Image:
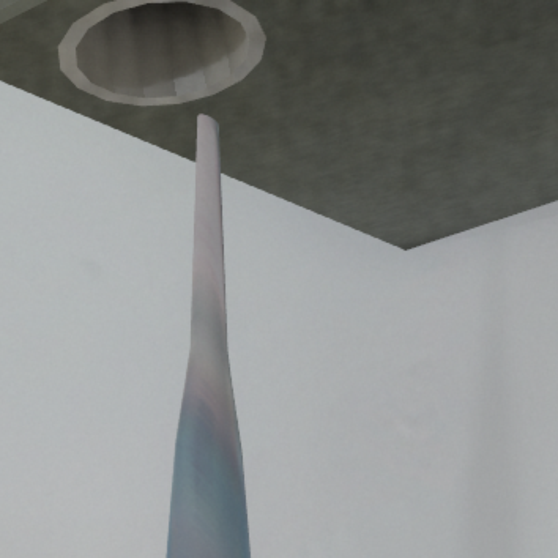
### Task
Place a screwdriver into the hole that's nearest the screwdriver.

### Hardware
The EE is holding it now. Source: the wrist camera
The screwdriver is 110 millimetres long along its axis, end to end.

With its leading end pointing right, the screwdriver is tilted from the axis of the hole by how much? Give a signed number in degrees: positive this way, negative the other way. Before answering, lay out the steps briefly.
Leading end at (208, 121)
20 mm back along its center line: (208, 427)
If it were straight, that would be at (260, 422)
The difference has a component of 52.9 px left
At about 14.68 px/mm, that's 52.9 / 14.68 = 3.6 mm
Its tail end leans asin(3.6 / 20) = 10° that way, so its leading end points right
Answer: 10
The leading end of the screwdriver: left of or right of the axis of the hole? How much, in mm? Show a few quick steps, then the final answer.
Leading end at (208, 121), hole at (163, 53)
Gap along the axis ≈ 4.2 mm
Pushed straight in, it lands at (197, 56)
Its miss has a component of 32.3 px right
Scale that way ≈ 15.21 px/mm
Offset = 32.3 / 15.21 = 2.1 mm
Answer: right, 2.1 mm
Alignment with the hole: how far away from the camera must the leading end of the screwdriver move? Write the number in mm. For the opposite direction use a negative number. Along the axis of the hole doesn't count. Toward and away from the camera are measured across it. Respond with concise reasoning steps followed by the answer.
Leading end at (208, 121), hole at (163, 53)
Gap along the axis ≈ 4.2 mm
Pushed straight in, it lands at (197, 56)
Its miss has a component of 10.2 px away from the camera
Scale that way ≈ 6.26 px/mm
Offset = 10.2 / 6.26 = 1.6 mm
Answer: -1.6
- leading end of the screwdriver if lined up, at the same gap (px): (175, 119)
